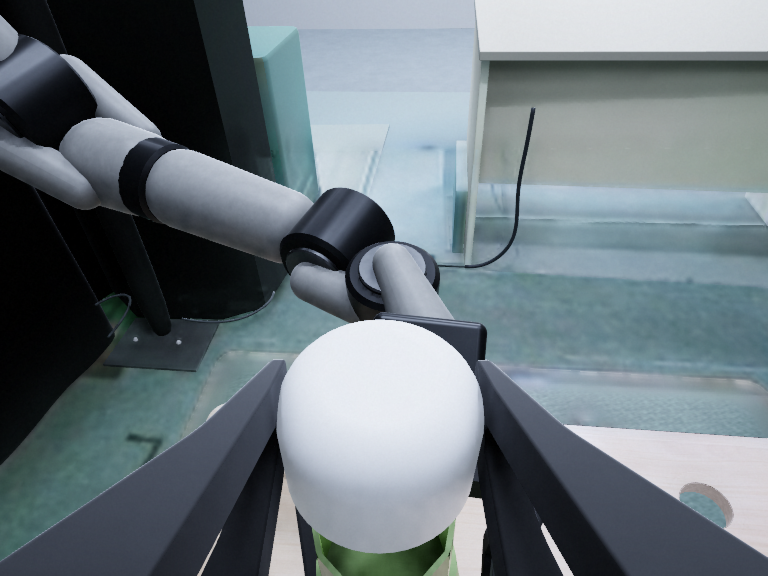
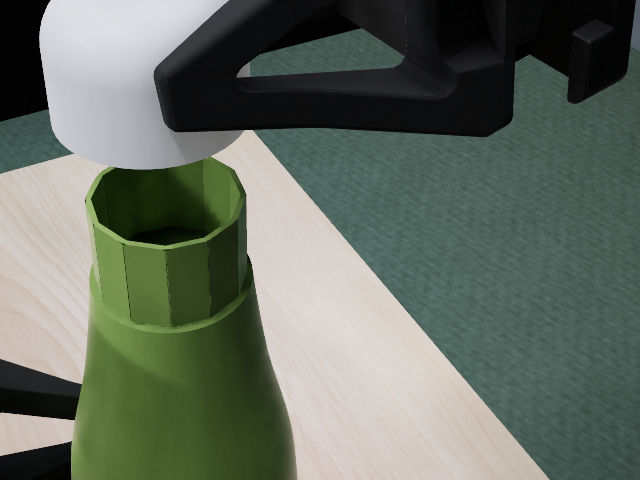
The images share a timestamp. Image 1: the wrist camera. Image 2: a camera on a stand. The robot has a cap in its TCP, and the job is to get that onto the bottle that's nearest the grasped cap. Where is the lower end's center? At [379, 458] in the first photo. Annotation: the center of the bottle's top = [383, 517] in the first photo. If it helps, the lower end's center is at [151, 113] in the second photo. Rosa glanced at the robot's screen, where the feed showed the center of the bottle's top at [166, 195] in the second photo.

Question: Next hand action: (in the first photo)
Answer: Tilt the cap's top 3° left, pivoting on its lower end. Move the cap 2.3 mm closer to the camera. Then slide it straight on.
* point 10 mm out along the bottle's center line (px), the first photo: [381, 498]
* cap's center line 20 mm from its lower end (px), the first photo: [381, 405]
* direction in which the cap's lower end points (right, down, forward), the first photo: [-0.02, 0.75, 0.66]
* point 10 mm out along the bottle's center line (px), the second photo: [164, 161]
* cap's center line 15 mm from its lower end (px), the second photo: [146, 52]
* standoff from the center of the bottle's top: 24.2 mm
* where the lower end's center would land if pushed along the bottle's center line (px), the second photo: [157, 199]
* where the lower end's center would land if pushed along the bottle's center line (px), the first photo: [383, 509]
